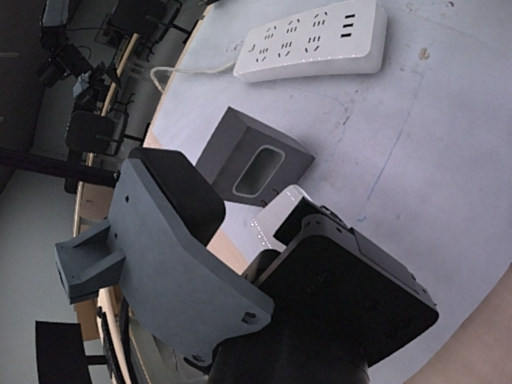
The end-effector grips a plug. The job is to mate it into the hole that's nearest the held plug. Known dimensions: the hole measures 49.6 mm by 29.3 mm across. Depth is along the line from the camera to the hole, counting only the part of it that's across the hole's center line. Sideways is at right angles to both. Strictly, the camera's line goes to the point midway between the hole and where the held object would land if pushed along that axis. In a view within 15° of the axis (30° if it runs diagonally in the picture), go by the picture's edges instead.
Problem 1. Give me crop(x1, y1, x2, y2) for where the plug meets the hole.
crop(210, 120, 330, 240)
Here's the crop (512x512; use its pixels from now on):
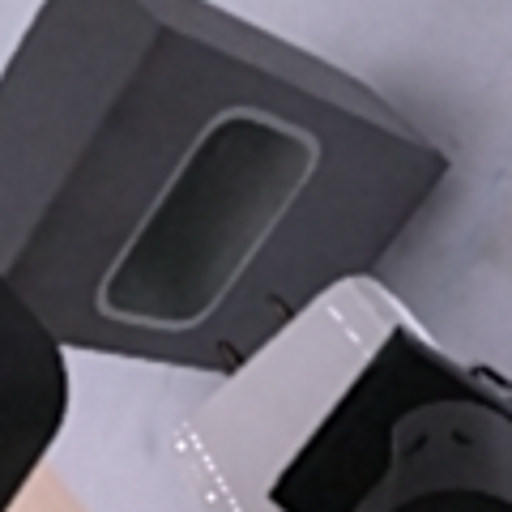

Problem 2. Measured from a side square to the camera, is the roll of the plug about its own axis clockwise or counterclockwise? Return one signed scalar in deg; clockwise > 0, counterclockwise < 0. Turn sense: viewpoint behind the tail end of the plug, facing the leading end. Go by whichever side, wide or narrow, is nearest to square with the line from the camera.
-13.8

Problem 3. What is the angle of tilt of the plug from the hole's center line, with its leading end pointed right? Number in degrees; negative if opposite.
+1.1

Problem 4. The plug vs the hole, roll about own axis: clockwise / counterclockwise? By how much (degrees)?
14.5° clockwise

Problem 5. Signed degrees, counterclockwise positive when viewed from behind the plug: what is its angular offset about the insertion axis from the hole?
-14.5
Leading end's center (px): [248, 319]
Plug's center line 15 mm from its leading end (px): [285, 374]
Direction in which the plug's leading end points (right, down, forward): [-0.42, -0.64, 0.64]
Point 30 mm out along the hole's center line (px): [281, 321]
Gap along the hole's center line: 26 mm
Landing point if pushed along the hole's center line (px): [188, 238]
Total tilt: 1.5°
